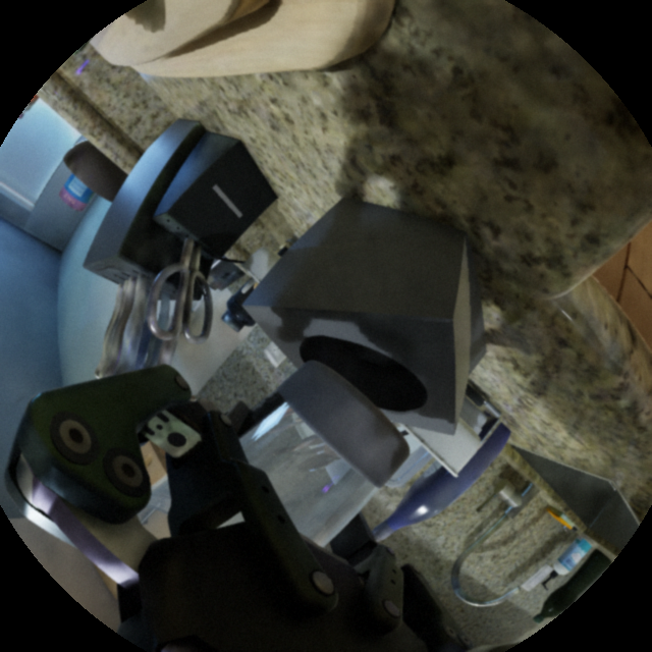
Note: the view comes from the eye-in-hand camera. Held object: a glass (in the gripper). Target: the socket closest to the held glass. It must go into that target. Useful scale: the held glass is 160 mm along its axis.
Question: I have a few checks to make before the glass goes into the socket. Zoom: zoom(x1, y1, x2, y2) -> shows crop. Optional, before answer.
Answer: zoom(210, 292, 570, 652)
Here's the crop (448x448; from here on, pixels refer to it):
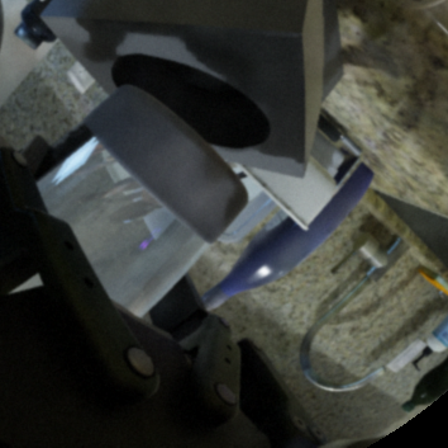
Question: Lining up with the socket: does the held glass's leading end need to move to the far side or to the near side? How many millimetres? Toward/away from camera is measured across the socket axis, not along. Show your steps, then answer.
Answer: Leading end at [186, 142], socket at [187, 109]
Gap along the axis ≈ 16.6 mm
Pushed straight in, it lands at [200, 110]
Its miss has a component of 4.4 px to the near side
Scale that way ≈ 0.81 px/mm
Offset = 4.4 / 0.81 = 5.4 mm
Answer: far side, 5.4 mm
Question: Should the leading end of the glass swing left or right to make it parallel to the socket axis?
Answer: left
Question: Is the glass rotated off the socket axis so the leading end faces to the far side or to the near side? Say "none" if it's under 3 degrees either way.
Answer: near side
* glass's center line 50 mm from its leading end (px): [102, 224]
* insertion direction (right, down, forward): [0.44, -0.76, 0.48]
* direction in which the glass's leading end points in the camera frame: [0.71, -0.65, 0.27]
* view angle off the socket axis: 69 degrees
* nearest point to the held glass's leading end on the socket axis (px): [172, 140]
